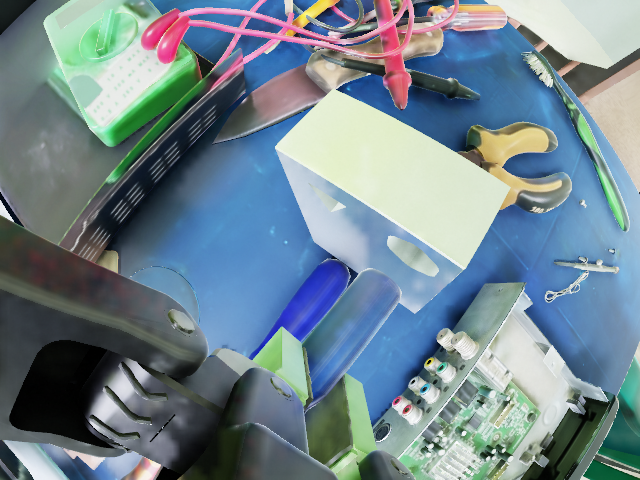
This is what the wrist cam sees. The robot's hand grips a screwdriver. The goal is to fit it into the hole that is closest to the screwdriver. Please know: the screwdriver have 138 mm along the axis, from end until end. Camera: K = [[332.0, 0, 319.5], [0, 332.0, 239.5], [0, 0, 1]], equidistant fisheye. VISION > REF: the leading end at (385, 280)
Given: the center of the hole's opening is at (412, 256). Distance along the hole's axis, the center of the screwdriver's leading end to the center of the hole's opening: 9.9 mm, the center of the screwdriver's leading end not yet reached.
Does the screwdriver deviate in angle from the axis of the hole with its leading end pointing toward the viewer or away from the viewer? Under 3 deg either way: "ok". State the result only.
Away
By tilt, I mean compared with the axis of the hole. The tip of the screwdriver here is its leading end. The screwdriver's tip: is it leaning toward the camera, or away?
away
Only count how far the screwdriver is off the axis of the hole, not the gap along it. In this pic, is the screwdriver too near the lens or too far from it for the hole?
Too far
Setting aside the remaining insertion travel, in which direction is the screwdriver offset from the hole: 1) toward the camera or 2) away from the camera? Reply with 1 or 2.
2
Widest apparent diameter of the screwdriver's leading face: 44 px
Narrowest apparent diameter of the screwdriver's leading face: 16 px
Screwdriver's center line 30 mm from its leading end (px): (325, 357)
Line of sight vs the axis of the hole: 71 deg
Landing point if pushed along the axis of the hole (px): (402, 256)
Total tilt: 8 deg
